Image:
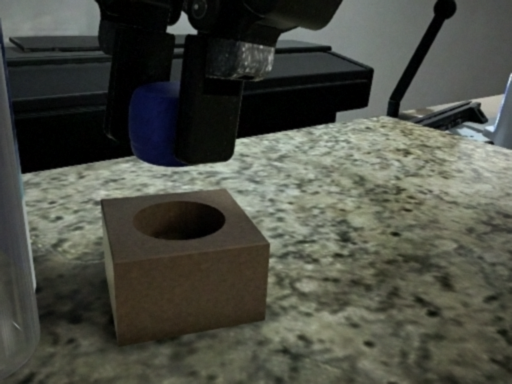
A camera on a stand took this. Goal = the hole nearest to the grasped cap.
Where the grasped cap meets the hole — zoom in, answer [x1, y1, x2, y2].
[40, 10, 260, 230]
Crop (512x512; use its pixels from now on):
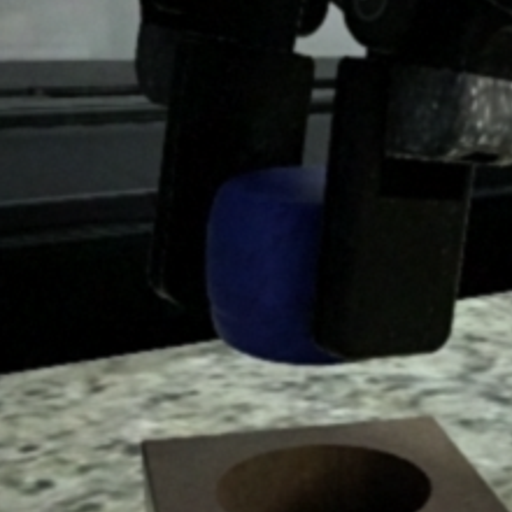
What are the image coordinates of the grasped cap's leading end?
(318, 334)
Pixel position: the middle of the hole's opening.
(325, 486)
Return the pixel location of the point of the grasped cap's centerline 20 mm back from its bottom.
(316, 202)
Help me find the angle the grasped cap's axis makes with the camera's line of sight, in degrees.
71°
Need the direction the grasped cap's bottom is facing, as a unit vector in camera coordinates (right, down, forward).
[-0.04, 0.92, 0.39]
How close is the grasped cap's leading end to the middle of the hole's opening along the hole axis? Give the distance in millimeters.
21.6 mm
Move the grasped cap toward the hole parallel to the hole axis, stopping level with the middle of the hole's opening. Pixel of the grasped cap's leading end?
(319, 466)
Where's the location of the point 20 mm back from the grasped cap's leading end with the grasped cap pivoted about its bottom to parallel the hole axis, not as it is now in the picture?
(317, 201)
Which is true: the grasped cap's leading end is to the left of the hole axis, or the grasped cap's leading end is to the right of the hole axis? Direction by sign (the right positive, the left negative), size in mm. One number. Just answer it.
-0.8
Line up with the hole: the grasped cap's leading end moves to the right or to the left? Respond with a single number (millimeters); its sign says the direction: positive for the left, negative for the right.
-0.8
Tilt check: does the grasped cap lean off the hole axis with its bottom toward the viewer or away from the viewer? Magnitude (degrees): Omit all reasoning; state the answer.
away, 1°
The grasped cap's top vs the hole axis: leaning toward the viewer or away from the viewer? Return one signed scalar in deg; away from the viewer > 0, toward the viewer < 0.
-1
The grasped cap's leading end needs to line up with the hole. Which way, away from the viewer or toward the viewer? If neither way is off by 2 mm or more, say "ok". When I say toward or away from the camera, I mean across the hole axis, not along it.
toward
